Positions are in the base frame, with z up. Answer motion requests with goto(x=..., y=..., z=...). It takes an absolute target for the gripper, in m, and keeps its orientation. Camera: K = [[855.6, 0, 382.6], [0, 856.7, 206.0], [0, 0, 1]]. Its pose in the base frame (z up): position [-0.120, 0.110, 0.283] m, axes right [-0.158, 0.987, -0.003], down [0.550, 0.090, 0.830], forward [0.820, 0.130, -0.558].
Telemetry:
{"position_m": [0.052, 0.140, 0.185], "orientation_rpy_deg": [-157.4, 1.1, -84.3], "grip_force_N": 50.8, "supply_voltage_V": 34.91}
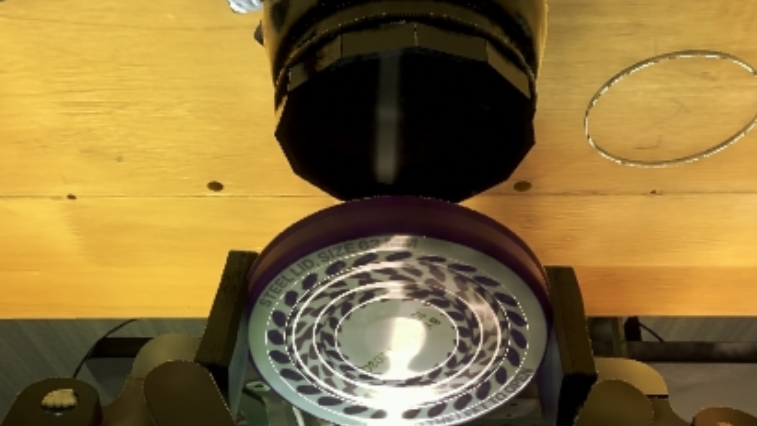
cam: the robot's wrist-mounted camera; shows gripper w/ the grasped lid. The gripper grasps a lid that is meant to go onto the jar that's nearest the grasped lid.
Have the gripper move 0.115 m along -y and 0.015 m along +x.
goto(x=0.067, y=0.025, z=0.185)
